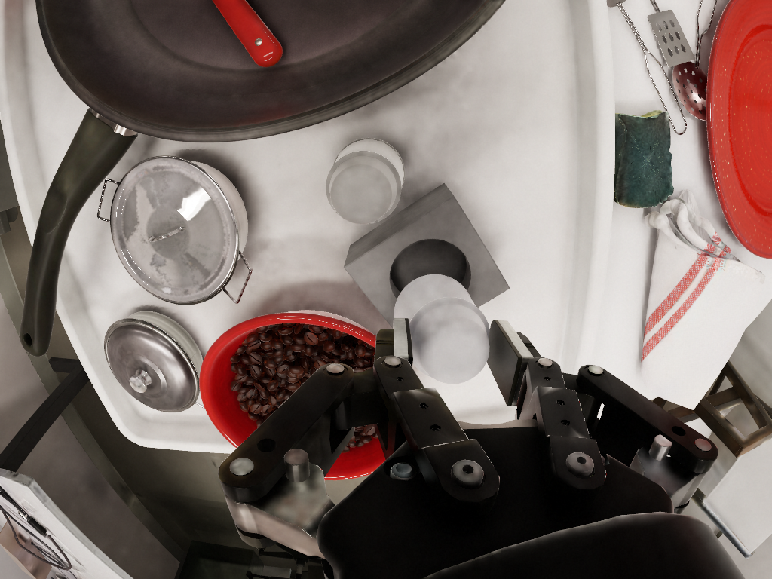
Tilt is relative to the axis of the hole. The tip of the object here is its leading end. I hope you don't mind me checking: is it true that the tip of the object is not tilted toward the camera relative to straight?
Yes

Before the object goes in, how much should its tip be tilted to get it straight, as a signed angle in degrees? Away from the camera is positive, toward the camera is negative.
-15°

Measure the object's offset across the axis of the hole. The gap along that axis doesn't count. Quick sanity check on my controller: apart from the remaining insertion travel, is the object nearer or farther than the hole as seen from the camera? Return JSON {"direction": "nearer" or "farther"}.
{"direction": "farther"}

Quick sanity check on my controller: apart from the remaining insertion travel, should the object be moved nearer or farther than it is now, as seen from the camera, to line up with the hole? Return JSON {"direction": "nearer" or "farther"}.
{"direction": "nearer"}

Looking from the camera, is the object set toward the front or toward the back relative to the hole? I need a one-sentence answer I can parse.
It is set toward the back.

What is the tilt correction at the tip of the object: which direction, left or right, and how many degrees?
Right, 5°

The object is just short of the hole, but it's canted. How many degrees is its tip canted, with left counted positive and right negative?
+5°

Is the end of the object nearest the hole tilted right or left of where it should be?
left
